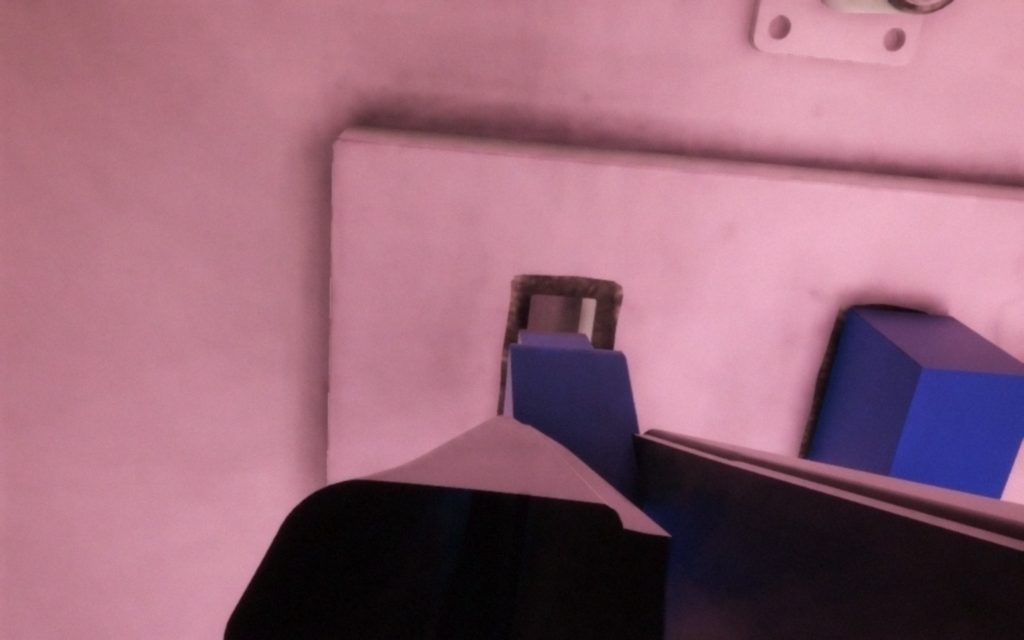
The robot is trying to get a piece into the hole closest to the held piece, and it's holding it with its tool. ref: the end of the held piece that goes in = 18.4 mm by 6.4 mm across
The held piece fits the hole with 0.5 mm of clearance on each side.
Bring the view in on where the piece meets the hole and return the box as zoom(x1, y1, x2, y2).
zoom(390, 200, 730, 540)
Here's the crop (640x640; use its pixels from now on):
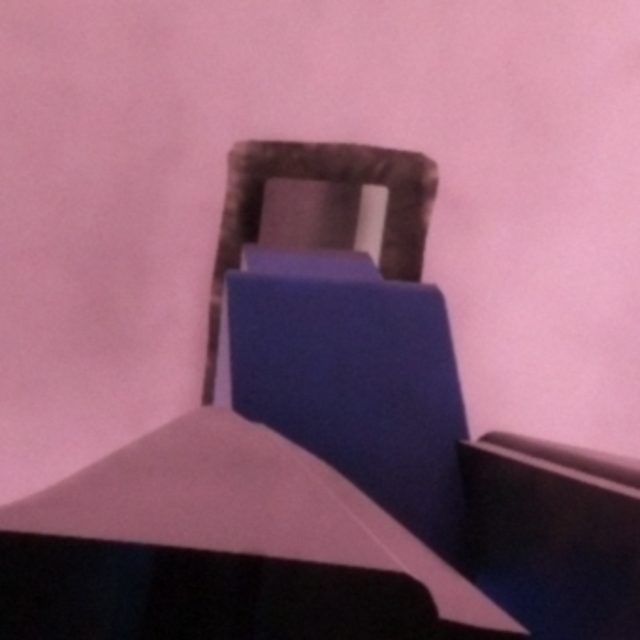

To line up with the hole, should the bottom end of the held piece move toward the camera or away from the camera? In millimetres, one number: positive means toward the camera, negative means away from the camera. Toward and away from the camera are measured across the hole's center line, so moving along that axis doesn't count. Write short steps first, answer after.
Leading end at [289, 419], hole at [309, 334]
Gap along the axis ≈ 11.7 mm
Pushed straight in, it lands at [274, 323]
Its miss has a component of 16.7 px toward the camera
Scale that way ≈ 15.33 px/mm
Offset = 16.7 / 15.33 = 1.1 mm
Answer: -1.1

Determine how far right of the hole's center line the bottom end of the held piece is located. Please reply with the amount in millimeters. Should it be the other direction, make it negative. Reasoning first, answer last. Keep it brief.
Leading end at [289, 419], hole at [309, 334]
Gap along the axis ≈ 11.7 mm
Pushed straight in, it lands at [274, 323]
Its miss has a component of 32.2 px left
Scale that way ≈ 16.96 px/mm
Offset = 32.2 / 16.96 = 1.9 mm
Answer: -1.9

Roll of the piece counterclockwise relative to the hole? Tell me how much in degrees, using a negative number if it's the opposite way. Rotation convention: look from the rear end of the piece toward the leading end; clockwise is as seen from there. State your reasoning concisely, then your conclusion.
Across its leading end, its midline runs from [227, 415] to [351, 423]
Matched to the hole, that would run from [227, 415] to [351, 424]
So it's rolled about 0°
Answer: 0

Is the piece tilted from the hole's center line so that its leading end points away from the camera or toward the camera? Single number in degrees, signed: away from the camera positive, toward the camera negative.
7

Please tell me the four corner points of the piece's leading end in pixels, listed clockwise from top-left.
[242, 242], [369, 251], [333, 586], [212, 579]

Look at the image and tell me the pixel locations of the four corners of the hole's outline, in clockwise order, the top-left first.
[264, 175], [393, 185], [350, 481], [230, 473]

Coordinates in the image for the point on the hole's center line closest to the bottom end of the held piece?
[328, 431]
